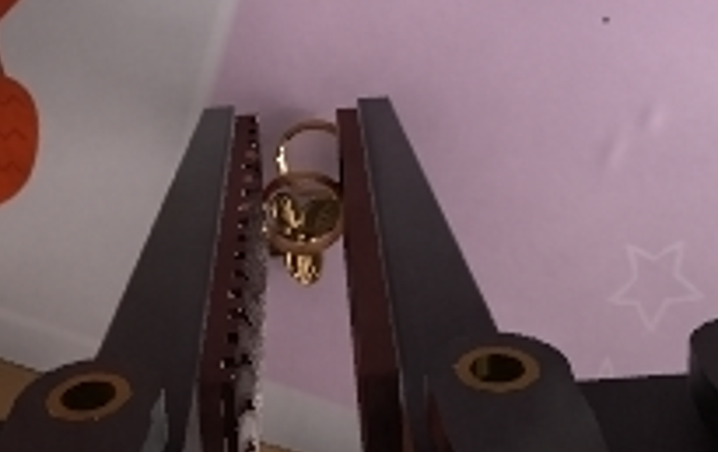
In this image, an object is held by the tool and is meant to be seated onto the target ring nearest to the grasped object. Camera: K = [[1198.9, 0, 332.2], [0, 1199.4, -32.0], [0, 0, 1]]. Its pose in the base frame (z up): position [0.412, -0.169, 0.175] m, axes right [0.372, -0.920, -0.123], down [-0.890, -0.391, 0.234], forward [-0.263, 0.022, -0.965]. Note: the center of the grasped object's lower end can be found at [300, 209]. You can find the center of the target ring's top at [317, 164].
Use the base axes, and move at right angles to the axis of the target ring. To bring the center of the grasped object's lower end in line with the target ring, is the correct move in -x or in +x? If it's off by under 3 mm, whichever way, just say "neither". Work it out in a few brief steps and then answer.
Move right ≈ 0.2 mm, along [0.07, -1.00, 0.00]
Move away from the camera ≈ -0.2 mm, along [-1.00, -0.07, 0.00]
x: 0.2 × 0.07 + -0.2 × -1.0 = 0.2 mm
Final answer: neither
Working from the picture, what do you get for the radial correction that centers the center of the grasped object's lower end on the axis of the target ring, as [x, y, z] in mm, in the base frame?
[0.2, -0.2, 0.0]
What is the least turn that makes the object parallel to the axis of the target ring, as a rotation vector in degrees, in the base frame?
[-9, -1, 0]
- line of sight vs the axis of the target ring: 24°
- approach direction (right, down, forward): [0.12, -0.23, 0.96]
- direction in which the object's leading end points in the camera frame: [-0.03, -0.28, 0.96]
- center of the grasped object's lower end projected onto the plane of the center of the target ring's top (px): [316, 164]
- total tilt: 9°
